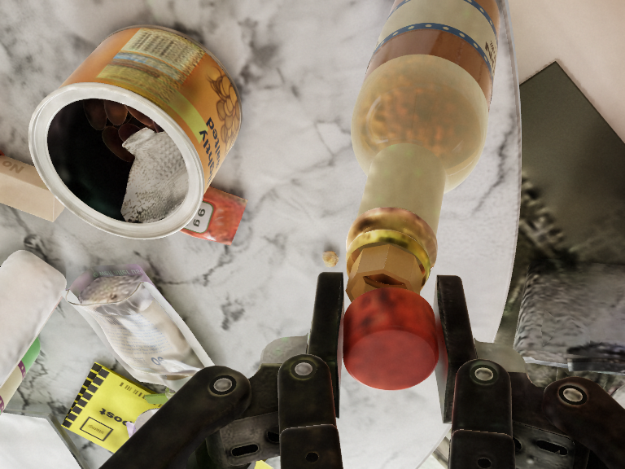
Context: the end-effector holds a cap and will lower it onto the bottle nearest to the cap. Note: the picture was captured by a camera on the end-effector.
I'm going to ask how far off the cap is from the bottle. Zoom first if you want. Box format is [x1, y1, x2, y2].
[300, 240, 450, 390]
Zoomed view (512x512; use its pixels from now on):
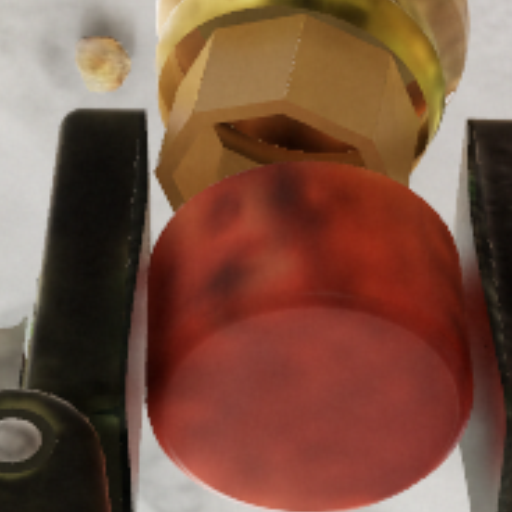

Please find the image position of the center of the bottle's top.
(277, 191)

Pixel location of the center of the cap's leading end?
(303, 277)

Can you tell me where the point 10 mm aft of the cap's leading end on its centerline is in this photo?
(310, 372)

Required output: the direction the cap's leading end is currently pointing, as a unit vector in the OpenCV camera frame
[0.03, -0.62, 0.78]

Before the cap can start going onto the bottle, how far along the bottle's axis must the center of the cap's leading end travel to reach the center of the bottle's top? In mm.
5 mm

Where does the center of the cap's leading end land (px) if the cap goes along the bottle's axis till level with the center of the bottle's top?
(312, 234)

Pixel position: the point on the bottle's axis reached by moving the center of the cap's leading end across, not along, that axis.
(267, 234)

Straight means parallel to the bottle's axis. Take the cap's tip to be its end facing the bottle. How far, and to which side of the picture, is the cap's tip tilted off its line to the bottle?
11° to the left

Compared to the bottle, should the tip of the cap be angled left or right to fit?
Right.

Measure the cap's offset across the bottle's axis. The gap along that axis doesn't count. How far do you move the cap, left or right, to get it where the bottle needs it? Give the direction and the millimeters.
3 mm left

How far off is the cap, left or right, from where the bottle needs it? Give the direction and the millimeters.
3 mm right

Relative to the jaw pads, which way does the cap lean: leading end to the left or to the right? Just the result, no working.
Left

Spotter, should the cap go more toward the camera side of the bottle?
Yes

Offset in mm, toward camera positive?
-4 mm

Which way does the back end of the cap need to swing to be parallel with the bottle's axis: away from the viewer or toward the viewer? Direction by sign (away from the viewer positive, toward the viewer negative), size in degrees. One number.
3
